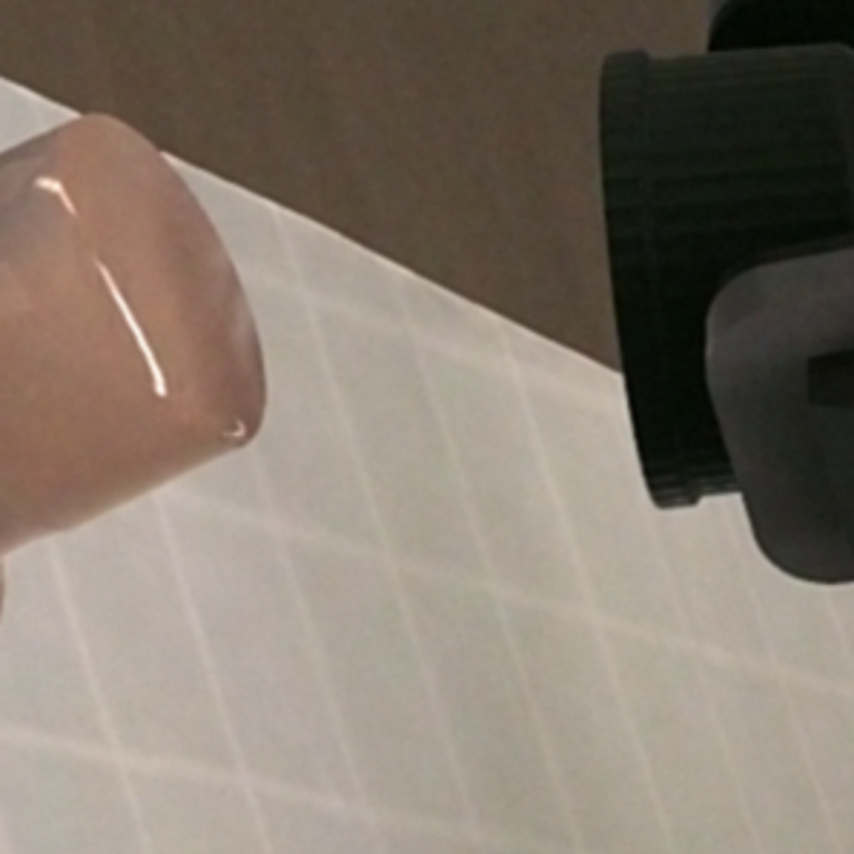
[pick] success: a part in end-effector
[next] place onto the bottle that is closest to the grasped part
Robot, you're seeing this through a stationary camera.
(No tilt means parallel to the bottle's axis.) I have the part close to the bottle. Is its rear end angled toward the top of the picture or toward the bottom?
Bottom
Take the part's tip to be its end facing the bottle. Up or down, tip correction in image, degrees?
Down 20°
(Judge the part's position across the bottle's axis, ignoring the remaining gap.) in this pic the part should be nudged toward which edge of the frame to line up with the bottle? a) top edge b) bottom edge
a
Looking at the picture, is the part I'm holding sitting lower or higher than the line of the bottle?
lower
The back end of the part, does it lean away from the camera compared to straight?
Yes
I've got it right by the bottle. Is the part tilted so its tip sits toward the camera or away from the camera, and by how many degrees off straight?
Tip toward the camera, 13°
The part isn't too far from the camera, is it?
Yes, it is.
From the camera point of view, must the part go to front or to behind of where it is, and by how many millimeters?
To front, 6.1 mm
